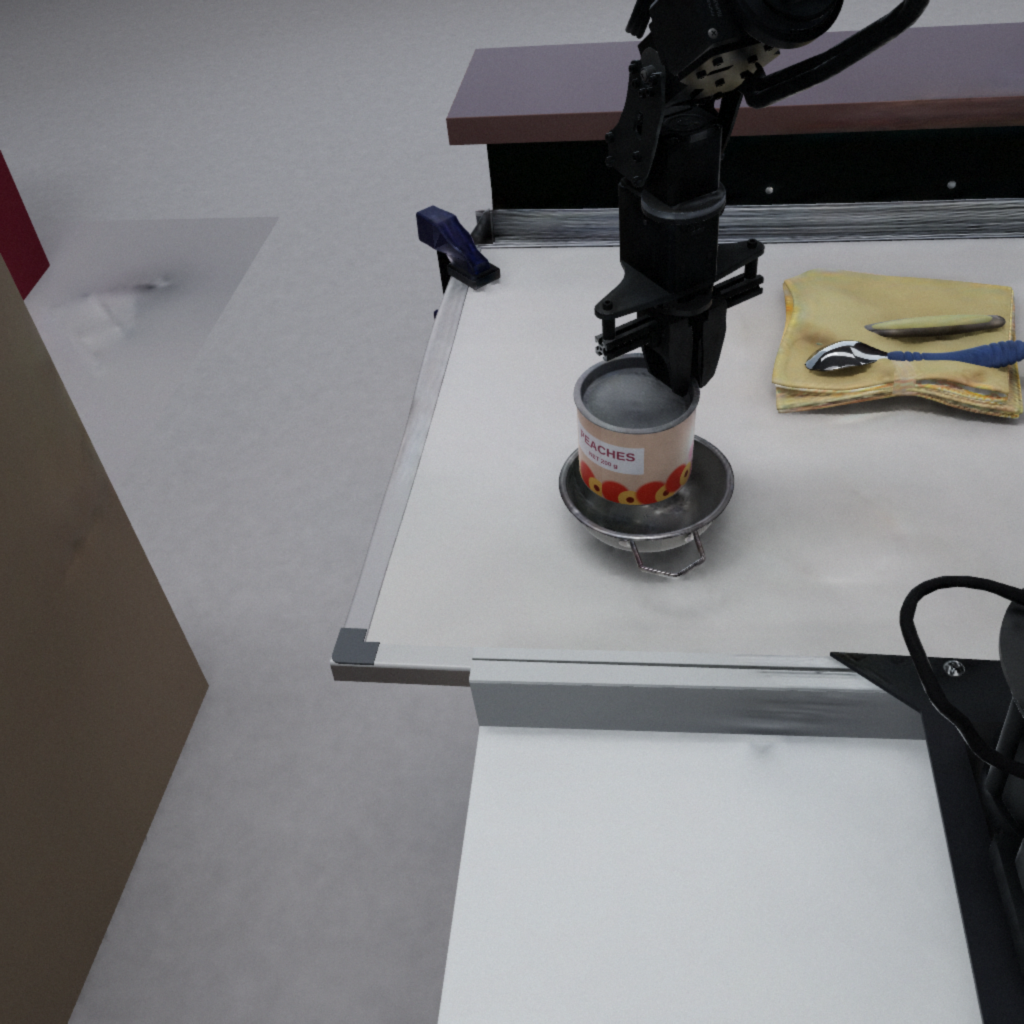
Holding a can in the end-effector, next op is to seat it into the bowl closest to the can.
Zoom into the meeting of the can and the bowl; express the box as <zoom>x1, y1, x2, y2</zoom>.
<zoom>500, 310, 860, 670</zoom>
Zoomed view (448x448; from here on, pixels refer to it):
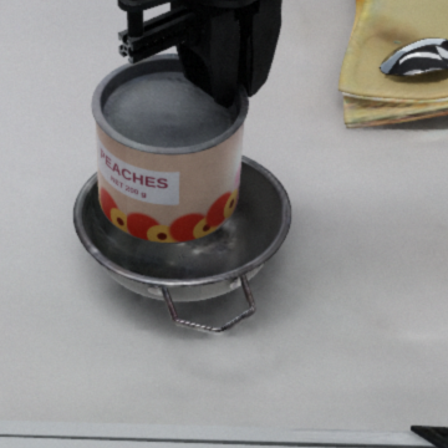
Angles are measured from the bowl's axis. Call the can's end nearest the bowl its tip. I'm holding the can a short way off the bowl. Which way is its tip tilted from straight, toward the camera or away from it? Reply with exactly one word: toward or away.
away
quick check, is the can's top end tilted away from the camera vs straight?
no
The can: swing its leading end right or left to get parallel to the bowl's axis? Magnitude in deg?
right, 1.5 degrees
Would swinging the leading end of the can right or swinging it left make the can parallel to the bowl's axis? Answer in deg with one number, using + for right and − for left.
+1.5
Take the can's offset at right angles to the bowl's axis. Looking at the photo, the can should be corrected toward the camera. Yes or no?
Yes
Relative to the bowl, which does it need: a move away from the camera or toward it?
toward
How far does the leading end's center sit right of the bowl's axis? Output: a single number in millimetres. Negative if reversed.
-5.9
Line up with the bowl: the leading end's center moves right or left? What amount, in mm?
right, 5.9 mm
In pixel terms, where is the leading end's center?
(168, 194)
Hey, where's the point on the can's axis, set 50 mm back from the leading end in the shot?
(170, 110)
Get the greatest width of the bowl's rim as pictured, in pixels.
197 px
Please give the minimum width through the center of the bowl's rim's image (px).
130 px
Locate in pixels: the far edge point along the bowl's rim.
(180, 147)
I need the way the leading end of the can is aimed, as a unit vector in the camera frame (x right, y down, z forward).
[0.07, 0.69, 0.72]
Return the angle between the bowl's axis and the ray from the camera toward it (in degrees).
49.1 degrees
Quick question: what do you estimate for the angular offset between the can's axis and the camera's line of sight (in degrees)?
46.0 degrees
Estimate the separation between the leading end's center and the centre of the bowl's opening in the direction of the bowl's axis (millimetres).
3.6 mm
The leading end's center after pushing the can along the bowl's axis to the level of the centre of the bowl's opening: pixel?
(168, 200)
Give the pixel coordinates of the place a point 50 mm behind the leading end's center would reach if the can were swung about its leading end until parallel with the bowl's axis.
(166, 106)
